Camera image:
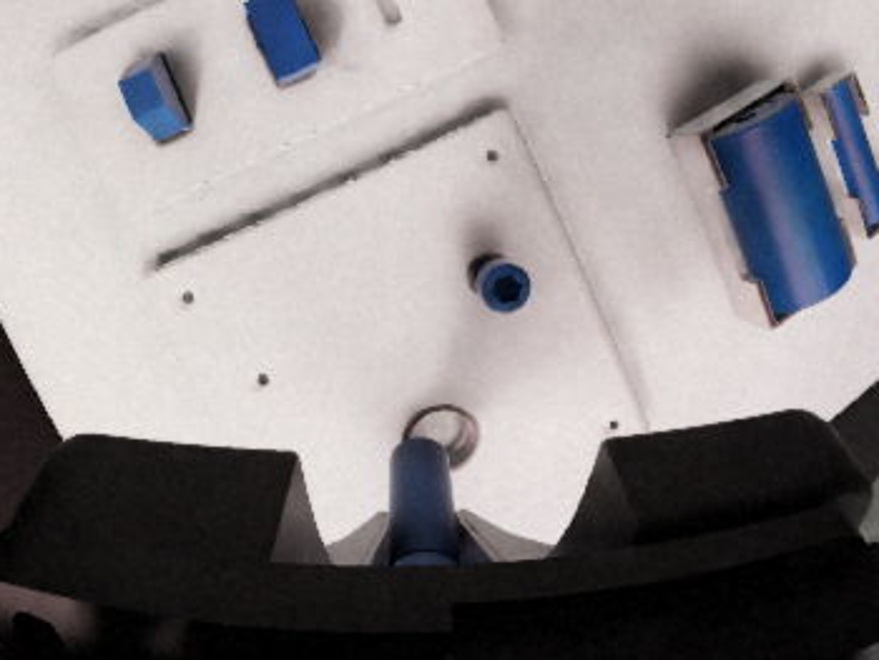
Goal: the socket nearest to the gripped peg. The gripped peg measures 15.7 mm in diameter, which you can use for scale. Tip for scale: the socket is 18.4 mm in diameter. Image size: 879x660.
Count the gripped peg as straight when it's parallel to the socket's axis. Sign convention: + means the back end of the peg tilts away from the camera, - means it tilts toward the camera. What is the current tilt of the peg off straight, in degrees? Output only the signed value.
+3

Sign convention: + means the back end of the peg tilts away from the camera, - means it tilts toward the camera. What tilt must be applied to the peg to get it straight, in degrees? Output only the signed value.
-3
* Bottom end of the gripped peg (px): (419, 460)
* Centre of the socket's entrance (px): (442, 440)
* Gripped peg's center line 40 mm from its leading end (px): (423, 551)
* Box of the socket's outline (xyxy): [409, 410, 474, 468]
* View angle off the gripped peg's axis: 32°
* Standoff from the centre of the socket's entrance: 0.98 cm
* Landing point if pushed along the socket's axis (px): (414, 446)
